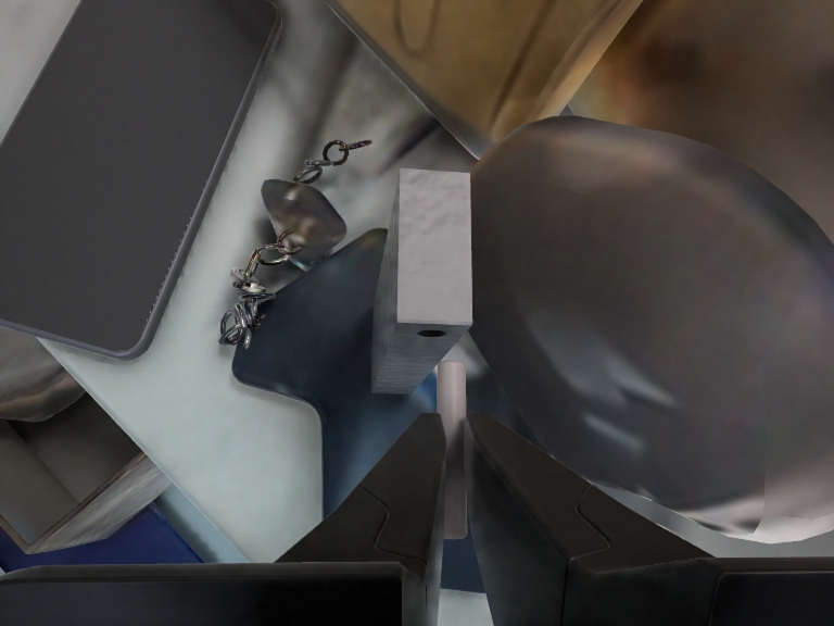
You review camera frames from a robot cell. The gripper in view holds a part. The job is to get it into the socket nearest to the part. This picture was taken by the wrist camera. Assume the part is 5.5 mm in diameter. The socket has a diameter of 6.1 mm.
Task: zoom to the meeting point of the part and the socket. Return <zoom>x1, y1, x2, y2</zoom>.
<zoom>380, 210, 660, 490</zoom>
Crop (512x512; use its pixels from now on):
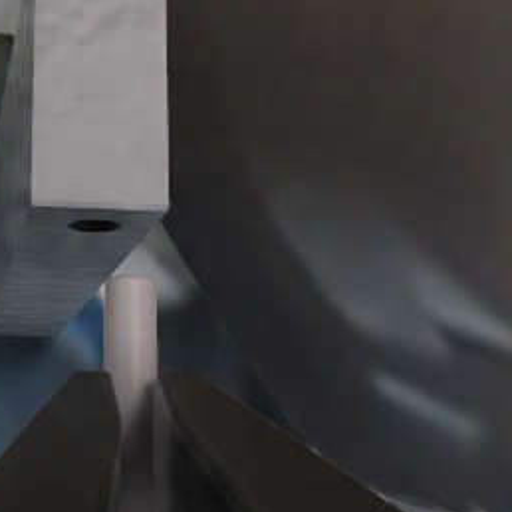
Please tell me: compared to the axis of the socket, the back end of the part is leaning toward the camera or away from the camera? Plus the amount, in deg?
Away, 4°
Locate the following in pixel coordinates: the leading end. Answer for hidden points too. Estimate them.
(130, 276)
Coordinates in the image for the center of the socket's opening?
(94, 226)
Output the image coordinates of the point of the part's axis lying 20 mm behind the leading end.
(131, 468)
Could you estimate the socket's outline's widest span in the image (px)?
56 px
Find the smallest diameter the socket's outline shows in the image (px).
13 px
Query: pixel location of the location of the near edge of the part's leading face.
(130, 273)
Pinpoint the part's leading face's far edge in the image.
(129, 279)
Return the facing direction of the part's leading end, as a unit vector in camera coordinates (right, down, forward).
[0.01, -0.98, 0.19]
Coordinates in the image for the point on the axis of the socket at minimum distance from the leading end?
(94, 280)
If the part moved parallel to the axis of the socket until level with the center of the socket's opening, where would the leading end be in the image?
(130, 221)
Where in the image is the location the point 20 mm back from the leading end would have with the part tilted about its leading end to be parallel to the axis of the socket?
(131, 468)
